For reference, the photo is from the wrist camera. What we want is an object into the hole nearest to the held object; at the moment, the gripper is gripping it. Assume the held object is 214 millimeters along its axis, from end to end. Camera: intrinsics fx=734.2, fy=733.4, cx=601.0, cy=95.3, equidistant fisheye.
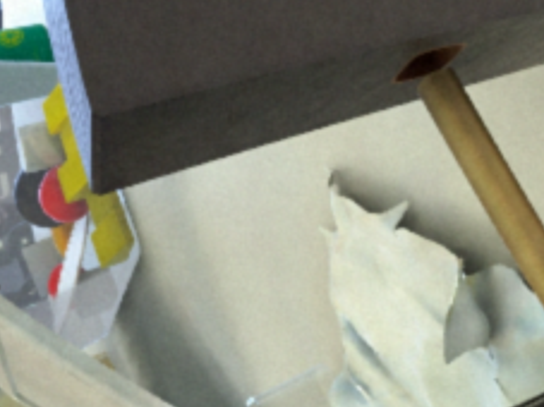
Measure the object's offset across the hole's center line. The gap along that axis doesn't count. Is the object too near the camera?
No
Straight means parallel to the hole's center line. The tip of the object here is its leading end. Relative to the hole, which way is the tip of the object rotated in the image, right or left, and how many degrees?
Left, 3.6 degrees
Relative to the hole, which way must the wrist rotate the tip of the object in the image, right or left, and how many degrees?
Right, 3.6 degrees
